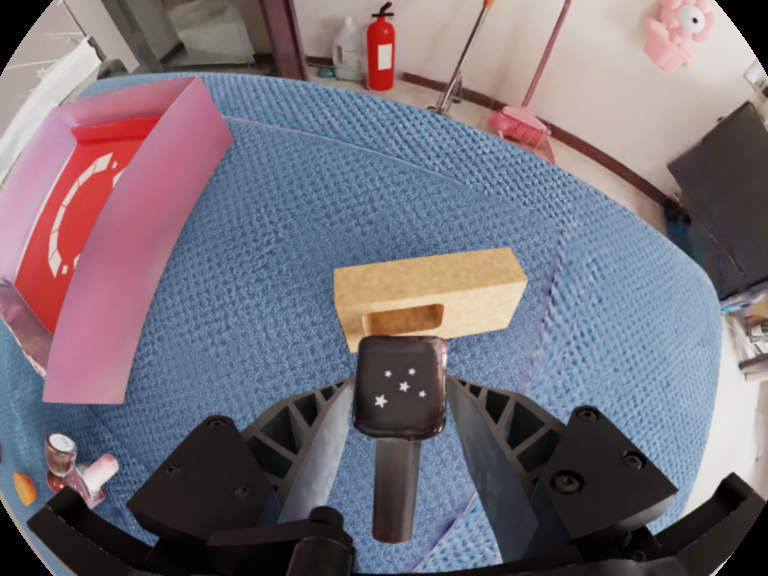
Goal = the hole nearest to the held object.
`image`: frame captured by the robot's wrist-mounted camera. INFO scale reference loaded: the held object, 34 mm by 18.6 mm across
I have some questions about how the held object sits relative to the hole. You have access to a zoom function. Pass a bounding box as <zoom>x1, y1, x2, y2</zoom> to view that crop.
<zoom>250, 246, 580, 576</zoom>
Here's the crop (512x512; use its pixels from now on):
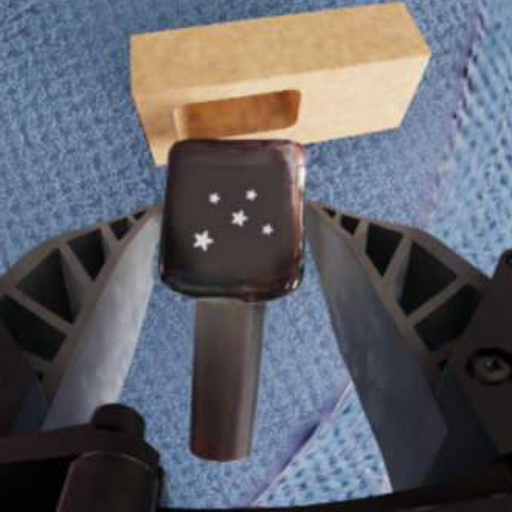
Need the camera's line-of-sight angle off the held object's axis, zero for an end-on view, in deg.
74
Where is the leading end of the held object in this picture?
(239, 148)
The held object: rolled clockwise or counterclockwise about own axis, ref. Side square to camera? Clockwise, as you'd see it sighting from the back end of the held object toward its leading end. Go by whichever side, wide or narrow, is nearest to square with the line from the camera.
counterclockwise
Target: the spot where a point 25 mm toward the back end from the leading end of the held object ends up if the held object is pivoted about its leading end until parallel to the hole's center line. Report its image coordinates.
(256, 239)
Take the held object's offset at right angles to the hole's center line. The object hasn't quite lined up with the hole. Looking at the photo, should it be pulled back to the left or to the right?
It should be pulled back to the right.
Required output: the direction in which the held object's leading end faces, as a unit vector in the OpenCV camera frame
[0.06, -0.90, 0.43]
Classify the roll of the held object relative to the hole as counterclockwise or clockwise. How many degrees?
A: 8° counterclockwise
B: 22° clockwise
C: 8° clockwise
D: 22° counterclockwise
A
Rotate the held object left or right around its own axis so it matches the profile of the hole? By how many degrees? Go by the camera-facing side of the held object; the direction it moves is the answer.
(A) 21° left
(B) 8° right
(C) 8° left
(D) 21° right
B
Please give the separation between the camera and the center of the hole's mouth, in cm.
13.1 cm
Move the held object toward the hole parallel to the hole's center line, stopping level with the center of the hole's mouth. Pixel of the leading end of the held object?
(231, 109)
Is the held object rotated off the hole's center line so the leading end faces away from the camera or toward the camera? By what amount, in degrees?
13° toward
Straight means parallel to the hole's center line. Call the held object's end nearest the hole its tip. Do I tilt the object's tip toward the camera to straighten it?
No.
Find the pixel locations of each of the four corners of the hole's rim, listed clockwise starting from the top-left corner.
(172, 105), (302, 87), (296, 126), (180, 143)
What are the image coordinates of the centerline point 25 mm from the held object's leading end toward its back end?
(234, 246)
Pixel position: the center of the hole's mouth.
(238, 117)
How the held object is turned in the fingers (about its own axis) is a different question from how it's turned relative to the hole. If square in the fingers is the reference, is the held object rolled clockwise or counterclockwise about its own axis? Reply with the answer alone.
counterclockwise
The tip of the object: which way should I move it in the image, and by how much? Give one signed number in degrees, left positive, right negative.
13°
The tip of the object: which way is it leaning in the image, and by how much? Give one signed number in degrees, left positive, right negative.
-13°
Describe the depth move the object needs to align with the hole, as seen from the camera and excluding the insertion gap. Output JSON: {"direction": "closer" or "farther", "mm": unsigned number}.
{"direction": "farther", "mm": 4}
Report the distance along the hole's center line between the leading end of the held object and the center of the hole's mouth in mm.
12 mm
